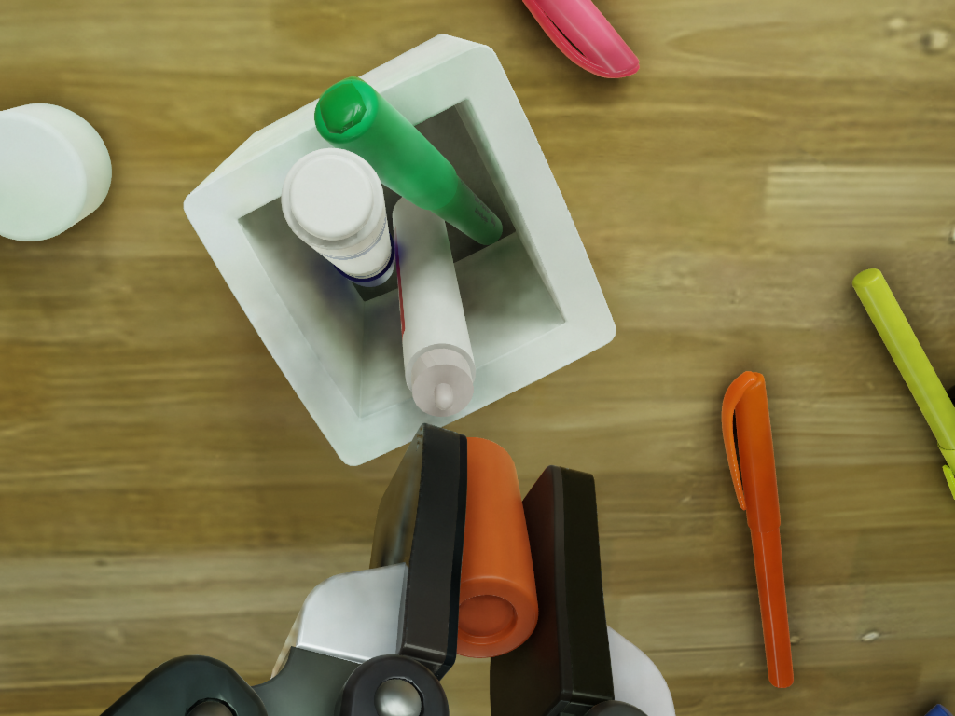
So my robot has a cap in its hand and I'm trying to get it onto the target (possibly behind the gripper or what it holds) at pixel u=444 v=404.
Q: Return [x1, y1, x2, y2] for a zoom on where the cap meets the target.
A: [360, 340, 630, 610]
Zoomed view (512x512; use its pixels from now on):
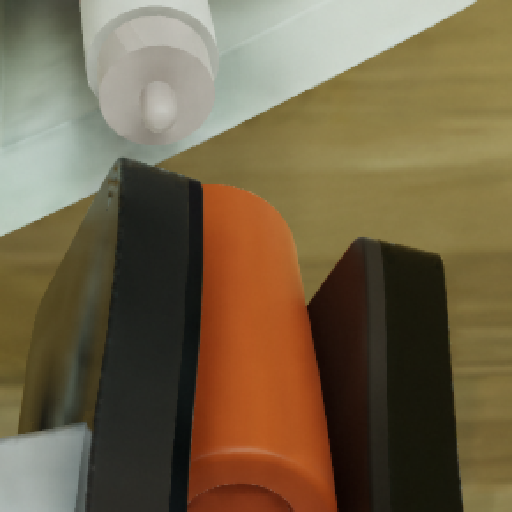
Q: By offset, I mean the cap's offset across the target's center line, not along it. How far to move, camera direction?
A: 3.0 mm toward the camera.
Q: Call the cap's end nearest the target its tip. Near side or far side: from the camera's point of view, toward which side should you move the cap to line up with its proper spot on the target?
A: Near side
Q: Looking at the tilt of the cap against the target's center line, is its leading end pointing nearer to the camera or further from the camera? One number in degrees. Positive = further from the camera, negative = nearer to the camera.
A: -5.8
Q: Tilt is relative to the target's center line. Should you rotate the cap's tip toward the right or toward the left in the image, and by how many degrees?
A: Toward the left, 2.4°
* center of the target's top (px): (160, 121)
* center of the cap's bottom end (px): (205, 259)
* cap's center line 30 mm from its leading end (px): (232, 503)
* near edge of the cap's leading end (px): (192, 183)
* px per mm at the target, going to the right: 10.0
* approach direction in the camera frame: [-0.10, -0.36, 0.93]
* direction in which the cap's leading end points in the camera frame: [-0.07, -0.46, 0.88]
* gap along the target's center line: 23.6 mm
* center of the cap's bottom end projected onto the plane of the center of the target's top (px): (184, 144)
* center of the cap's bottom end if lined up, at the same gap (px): (178, 233)
